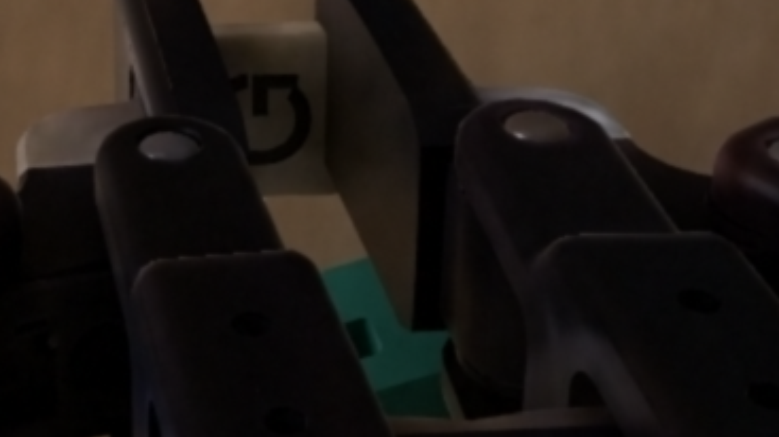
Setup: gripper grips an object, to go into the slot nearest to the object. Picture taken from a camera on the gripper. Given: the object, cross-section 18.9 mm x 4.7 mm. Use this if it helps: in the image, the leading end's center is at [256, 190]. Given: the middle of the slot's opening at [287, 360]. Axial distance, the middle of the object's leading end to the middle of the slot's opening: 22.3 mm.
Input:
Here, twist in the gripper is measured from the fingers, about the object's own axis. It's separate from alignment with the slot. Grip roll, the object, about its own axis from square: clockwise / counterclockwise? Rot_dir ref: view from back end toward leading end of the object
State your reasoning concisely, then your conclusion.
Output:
Across its leading end, its midline runs from [170, 192] to [343, 189]
Square in the fingers, that would run from [171, 196] to [342, 185]
So it's rolled about 6° clockwise
=> Clockwise
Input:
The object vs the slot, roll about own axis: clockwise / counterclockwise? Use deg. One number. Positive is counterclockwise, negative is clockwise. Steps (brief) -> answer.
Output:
Across its leading end, its midline runs from [170, 192] to [343, 189]
Matched to the slot, that would run from [171, 197] to [341, 184]
So it's rolled about 8° clockwise
=> -8
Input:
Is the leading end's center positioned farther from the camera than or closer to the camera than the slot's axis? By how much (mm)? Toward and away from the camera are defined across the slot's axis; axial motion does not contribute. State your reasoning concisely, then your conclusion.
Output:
Leading end at [256, 190], slot at [287, 360]
Gap along the axis ≈ 22.3 mm
Pushed straight in, it lands at [304, 357]
Its miss has a component of 2.0 px closer to the camera
Scale that way ≈ 5.5 px/mm
Offset = 2.0 / 5.5 = 0.4 mm
=> Closer, 0.4 mm
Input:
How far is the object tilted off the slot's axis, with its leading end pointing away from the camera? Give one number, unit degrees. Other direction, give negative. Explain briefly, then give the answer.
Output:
If it were straight, the object would be seen about 59° from end-on
It's seen about 64° from end-on
Its back end leans 64 - 59 = 5° farther from the camera, so its leading end points closer to the camera
=> -5
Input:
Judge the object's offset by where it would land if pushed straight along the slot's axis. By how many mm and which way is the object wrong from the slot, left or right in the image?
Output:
2.0 mm right
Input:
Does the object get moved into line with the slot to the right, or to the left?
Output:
left
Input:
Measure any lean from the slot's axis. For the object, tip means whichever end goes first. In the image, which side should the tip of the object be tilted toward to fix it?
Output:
Right
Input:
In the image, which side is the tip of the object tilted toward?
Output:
Left
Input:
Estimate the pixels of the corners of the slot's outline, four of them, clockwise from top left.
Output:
[192, 368], [367, 315], [385, 351], [203, 405]
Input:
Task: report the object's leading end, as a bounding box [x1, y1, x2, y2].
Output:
[170, 179, 346, 202]
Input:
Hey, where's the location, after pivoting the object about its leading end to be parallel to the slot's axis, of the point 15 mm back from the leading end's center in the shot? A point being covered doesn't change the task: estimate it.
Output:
[222, 71]
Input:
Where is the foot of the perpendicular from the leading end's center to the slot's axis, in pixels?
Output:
[238, 193]
